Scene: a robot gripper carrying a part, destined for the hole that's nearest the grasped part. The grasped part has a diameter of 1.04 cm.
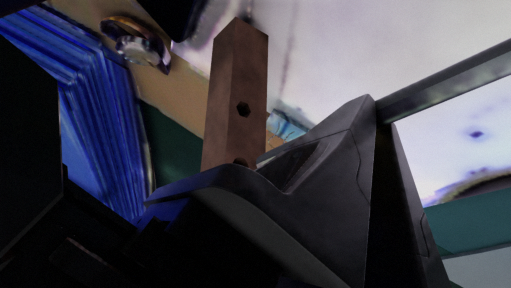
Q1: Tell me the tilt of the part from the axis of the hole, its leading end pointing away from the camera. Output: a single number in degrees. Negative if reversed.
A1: 1
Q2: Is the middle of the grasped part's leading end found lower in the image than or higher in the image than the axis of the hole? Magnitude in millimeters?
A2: lower, 2.3 mm
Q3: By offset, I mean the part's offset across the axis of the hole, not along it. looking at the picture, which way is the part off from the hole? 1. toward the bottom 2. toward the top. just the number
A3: 1
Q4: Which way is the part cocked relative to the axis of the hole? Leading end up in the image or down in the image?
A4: down
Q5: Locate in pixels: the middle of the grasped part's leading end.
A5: [261, 164]
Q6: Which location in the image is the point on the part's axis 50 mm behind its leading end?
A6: [334, 132]
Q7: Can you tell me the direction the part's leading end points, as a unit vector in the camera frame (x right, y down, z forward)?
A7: [-0.58, 0.31, 0.75]
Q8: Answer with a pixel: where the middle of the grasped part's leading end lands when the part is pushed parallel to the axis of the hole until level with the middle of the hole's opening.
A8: [242, 170]
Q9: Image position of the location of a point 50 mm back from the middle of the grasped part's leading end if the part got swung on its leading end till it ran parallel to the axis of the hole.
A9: [339, 142]
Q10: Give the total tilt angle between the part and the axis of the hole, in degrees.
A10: 5°
